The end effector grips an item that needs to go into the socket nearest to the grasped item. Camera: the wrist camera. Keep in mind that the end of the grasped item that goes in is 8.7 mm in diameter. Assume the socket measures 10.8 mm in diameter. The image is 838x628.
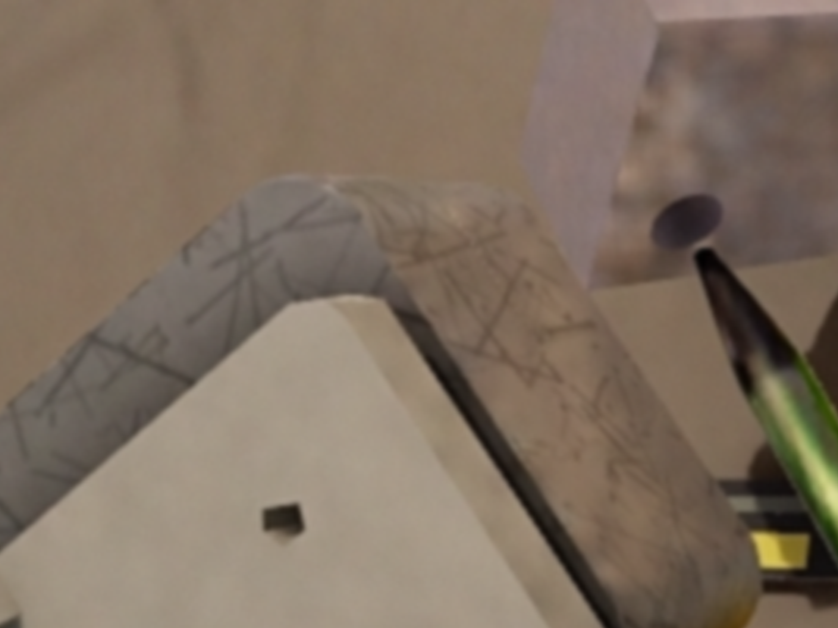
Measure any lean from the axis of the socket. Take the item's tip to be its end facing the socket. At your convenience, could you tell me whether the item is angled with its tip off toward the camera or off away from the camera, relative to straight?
Toward
